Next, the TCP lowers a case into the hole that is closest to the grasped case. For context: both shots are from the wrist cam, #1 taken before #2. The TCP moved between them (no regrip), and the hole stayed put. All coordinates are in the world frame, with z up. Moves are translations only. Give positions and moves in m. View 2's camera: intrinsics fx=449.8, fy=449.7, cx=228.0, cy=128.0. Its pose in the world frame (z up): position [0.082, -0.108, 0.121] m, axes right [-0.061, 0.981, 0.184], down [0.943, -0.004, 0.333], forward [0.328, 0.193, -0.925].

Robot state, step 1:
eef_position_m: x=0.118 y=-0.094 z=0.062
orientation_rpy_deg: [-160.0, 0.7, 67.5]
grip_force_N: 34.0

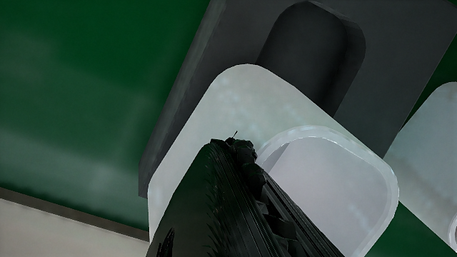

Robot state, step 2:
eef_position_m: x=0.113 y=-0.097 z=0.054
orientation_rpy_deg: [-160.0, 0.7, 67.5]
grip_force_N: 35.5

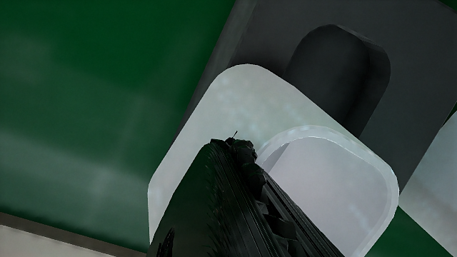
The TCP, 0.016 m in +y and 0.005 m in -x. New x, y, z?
x=0.108 y=-0.081 z=0.054
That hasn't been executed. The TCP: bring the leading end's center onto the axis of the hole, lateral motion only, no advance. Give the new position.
x=0.105 y=-0.073 z=0.054
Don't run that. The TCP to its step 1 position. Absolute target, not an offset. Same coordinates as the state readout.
x=0.118 y=-0.094 z=0.062
